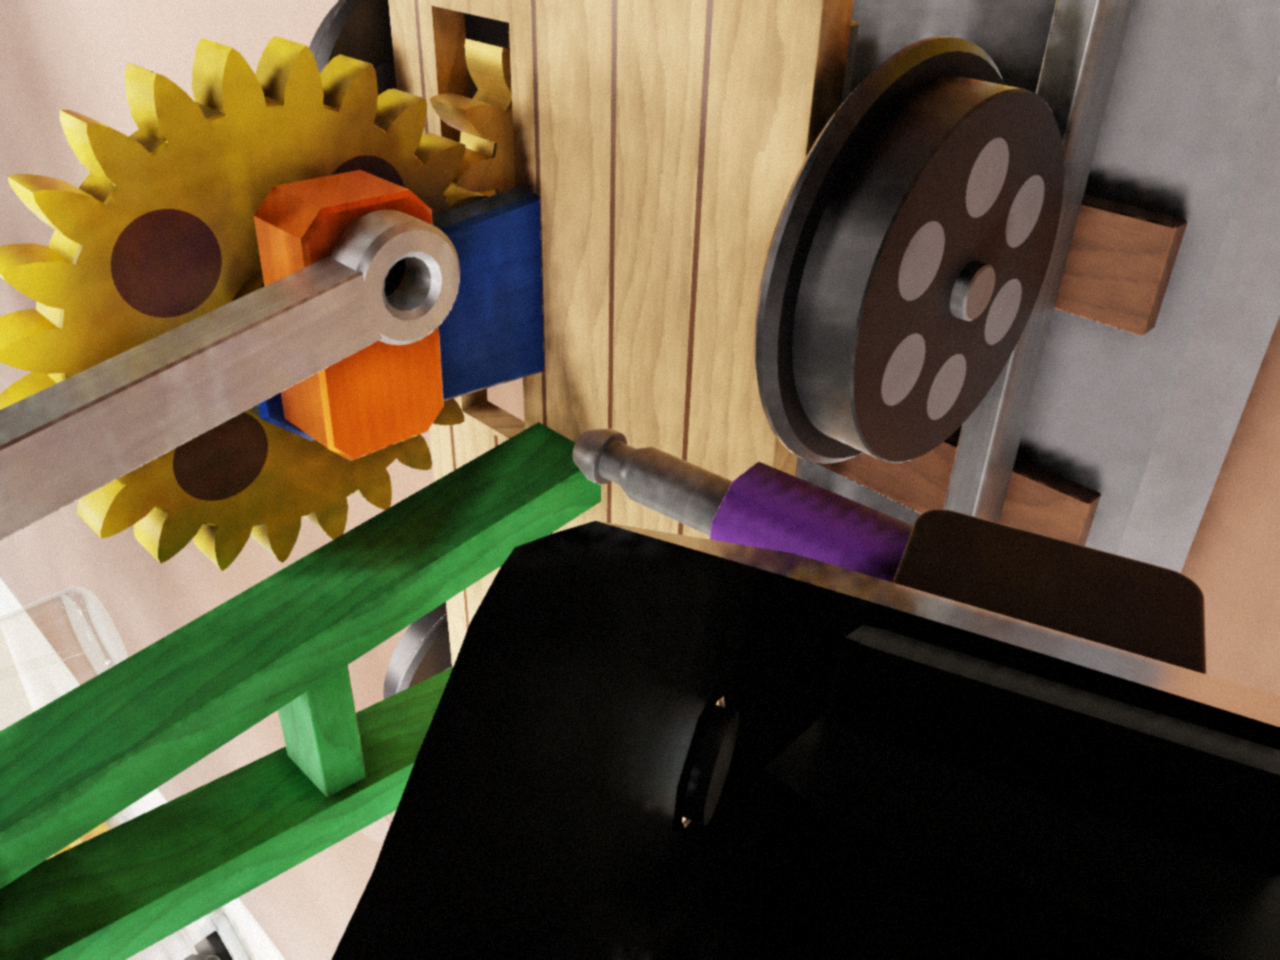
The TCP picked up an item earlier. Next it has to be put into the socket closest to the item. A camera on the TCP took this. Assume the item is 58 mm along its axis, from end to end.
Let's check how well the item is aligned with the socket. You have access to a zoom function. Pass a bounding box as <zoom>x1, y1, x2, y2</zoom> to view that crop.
<zoom>240, 130, 850, 740</zoom>
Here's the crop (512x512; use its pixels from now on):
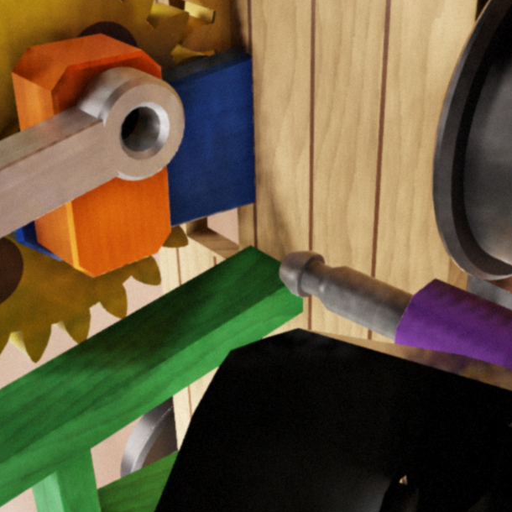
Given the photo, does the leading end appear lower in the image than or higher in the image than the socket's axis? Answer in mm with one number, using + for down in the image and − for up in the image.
+7.3
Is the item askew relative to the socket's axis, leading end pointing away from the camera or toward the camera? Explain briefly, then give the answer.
If it were straight, the item would be seen about 51° from end-on
It's seen about 58° from end-on
Its rear end leans 58 - 51 = 7° away from the camera, so its leading end points toward the camera
So: toward
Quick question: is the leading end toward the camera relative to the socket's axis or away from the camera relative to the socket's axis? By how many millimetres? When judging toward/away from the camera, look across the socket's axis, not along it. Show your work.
Leading end at [288, 266], socket at [144, 131]
Gap along the axis ≈ 28.2 mm
Pushed straight in, it lands at [157, 195]
Its miss has a component of 39.6 px away from the camera
Scale that way ≈ 5.46 px/mm
Offset = 39.6 / 5.46 = 7.3 mm
So: 7.3 mm away
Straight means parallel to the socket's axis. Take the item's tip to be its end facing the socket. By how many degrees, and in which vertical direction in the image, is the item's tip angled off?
3° down
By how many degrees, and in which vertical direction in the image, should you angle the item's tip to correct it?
3° up
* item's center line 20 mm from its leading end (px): [420, 325]
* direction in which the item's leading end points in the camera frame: [-0.80, -0.36, 0.47]
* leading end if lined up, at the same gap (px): [281, 196]
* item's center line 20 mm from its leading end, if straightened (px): [407, 330]
